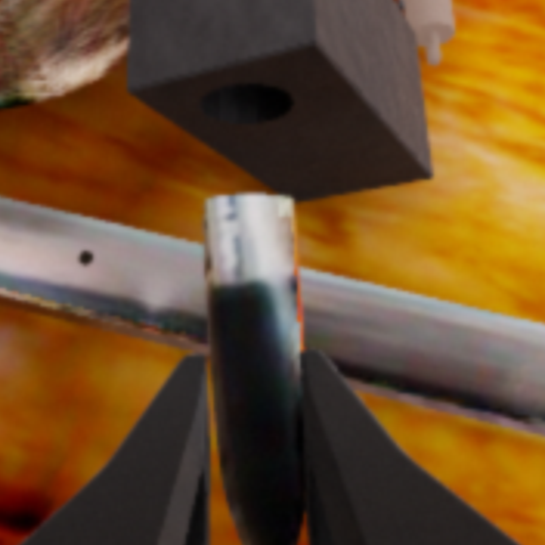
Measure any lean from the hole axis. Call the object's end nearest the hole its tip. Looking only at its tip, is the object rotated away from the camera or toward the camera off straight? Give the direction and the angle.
Toward the camera, 10°
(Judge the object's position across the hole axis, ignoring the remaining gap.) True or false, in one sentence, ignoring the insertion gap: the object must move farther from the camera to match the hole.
False, it must not move farther from the camera.
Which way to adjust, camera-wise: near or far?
Near.
